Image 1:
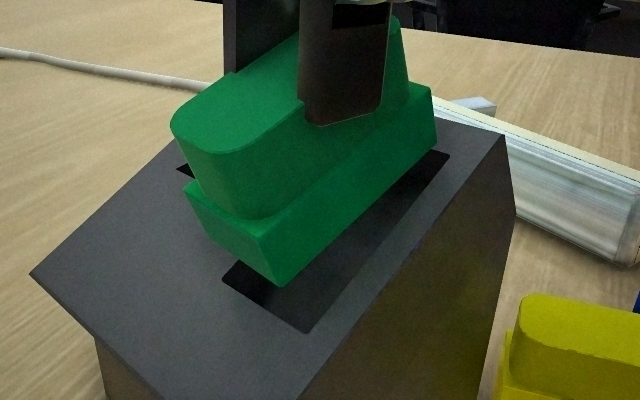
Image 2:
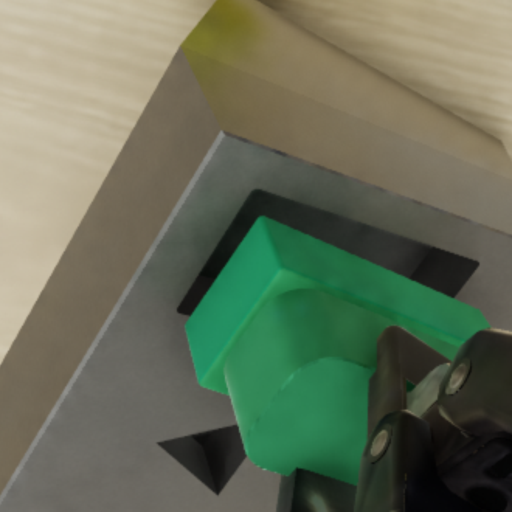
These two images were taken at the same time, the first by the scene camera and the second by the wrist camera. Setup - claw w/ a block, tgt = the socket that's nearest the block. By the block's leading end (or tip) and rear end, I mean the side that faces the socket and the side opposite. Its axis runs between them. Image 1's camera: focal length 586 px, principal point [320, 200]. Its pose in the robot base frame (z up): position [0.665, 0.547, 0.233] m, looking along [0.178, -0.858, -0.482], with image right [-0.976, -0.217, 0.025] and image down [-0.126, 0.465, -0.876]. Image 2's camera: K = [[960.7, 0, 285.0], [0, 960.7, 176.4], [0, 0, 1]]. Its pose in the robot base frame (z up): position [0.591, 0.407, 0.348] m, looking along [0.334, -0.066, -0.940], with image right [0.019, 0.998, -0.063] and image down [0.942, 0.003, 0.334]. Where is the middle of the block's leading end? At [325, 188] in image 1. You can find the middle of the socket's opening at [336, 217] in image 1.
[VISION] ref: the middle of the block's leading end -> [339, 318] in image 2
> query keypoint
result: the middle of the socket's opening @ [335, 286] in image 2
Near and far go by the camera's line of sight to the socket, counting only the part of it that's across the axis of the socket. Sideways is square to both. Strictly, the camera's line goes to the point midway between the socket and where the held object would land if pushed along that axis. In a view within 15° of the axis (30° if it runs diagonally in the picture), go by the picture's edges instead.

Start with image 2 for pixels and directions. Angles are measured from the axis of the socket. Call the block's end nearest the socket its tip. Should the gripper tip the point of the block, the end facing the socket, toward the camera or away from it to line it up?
Toward the camera

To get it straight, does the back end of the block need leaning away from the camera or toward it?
Away from the camera

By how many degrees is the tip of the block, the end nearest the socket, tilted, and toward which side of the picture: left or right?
2° to the right

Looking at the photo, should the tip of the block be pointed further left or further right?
It should be pointed further left.

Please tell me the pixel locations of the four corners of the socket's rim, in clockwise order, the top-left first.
[254, 186], [482, 262], [401, 365], [174, 312]

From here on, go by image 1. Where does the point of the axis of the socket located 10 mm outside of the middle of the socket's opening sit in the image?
[325, 194]

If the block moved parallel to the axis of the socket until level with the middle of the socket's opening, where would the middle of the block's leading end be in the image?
[335, 210]

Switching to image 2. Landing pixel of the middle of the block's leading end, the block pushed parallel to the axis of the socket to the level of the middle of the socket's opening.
[324, 290]

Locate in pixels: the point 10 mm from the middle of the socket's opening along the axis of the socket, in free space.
[351, 315]

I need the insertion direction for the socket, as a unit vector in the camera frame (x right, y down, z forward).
[-0.31, -0.56, 0.77]

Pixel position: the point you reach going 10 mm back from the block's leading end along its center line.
[352, 348]

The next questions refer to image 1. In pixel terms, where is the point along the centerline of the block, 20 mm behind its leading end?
[307, 132]

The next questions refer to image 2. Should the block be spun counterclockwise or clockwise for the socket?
Counterclockwise

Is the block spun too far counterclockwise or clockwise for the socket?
Clockwise

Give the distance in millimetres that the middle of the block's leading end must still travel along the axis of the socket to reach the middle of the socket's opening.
9.6 mm

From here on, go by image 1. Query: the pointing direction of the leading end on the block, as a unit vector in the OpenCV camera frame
[0.23, 0.71, 0.67]
